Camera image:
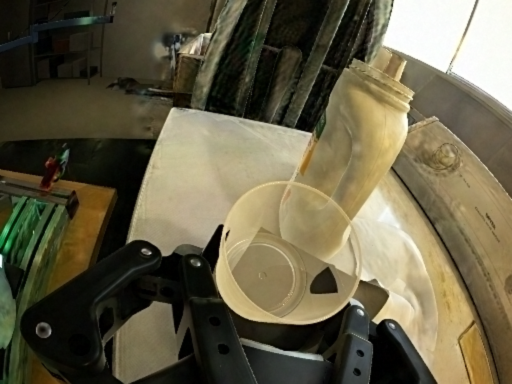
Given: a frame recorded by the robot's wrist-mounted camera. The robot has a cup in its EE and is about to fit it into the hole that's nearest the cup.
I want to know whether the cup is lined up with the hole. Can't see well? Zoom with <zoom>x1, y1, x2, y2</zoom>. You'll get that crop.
<zoom>160, 114, 430, 384</zoom>
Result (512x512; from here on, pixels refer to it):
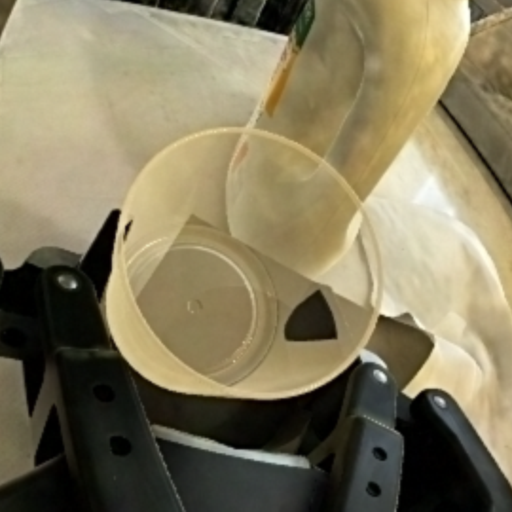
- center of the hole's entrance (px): [247, 364]
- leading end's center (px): [193, 307]
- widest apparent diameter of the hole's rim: 176 px
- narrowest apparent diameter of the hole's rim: 157 px
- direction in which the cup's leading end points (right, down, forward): [-0.25, 0.55, 0.80]
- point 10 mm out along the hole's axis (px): [260, 355]
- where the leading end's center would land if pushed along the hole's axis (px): [186, 316]

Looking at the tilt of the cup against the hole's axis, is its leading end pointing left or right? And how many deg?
right, 1.8°

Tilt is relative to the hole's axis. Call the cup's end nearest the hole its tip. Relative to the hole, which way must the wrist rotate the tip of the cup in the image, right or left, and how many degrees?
Left, 1.8 degrees

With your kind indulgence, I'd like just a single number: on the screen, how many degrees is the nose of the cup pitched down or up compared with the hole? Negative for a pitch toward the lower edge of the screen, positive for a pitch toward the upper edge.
+12.6°

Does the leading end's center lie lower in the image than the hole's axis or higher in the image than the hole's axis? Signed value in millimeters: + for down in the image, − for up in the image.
-17

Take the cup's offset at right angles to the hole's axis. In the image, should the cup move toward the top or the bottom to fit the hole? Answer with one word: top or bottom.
bottom
